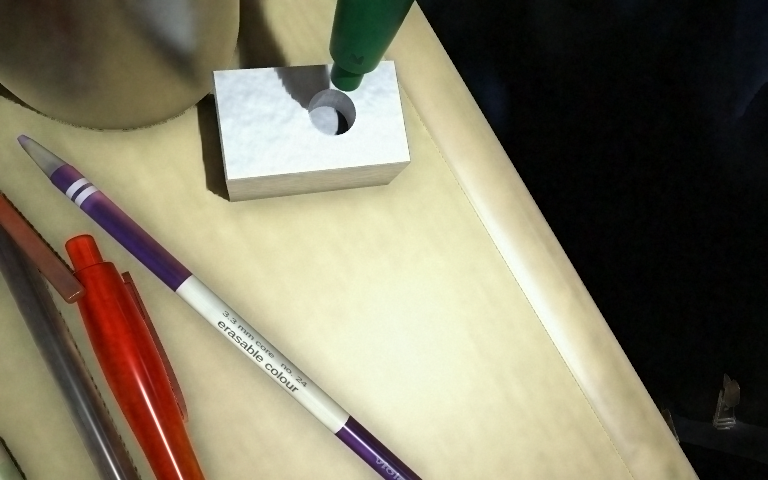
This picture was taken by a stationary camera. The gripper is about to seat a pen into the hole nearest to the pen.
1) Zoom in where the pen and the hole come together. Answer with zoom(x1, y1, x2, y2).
zoom(240, 0, 480, 240)
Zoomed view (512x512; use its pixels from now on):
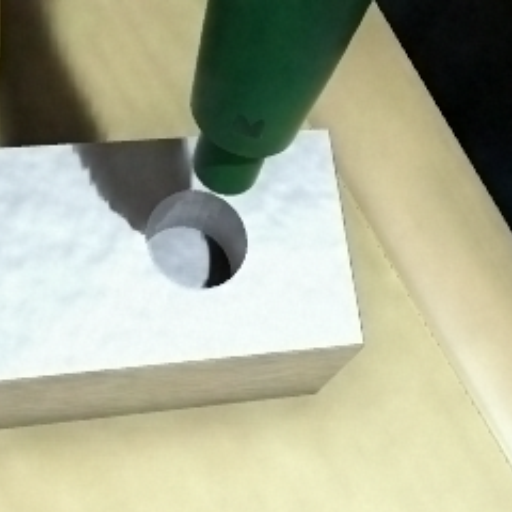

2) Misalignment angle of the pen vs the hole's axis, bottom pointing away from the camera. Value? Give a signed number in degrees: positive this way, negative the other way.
-17

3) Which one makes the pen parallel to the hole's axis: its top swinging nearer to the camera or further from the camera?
nearer

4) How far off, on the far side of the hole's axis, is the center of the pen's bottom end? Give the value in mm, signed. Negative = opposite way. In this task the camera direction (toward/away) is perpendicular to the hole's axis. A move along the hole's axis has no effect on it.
-0.4
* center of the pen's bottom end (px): (222, 174)
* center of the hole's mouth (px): (196, 239)
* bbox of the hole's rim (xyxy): [145, 190, 247, 288]
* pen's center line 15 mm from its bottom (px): (259, 73)
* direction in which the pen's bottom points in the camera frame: [-0.29, 0.39, 0.87]
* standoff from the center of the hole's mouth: 21.1 mm
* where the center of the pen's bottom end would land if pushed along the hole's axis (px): (196, 242)
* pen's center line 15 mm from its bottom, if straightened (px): (246, 110)
